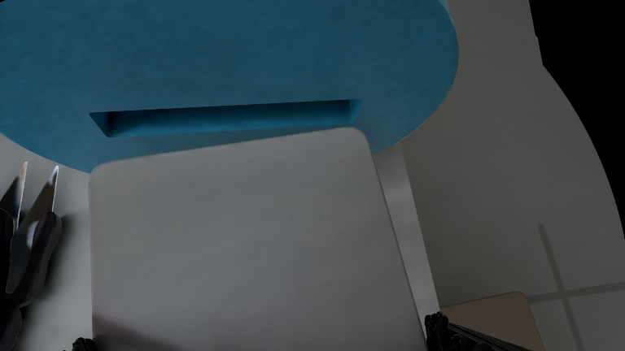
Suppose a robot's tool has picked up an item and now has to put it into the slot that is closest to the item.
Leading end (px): [234, 152]
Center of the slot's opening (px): [233, 118]
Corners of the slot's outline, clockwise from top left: [87, 112], [363, 98], [353, 123], [107, 137]
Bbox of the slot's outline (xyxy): [87, 98, 363, 137]
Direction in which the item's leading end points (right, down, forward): [-0.21, -0.92, 0.34]
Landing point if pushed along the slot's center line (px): [232, 118]
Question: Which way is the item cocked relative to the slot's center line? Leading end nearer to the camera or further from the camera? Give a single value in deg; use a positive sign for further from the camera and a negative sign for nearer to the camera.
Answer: 1
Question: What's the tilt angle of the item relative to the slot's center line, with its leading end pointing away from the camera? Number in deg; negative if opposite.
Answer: 1
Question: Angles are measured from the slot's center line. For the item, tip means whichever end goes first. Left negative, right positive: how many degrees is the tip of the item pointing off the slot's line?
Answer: -5°
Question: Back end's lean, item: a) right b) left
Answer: a
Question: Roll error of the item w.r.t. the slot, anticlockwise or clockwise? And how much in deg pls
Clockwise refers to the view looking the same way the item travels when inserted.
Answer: 0°
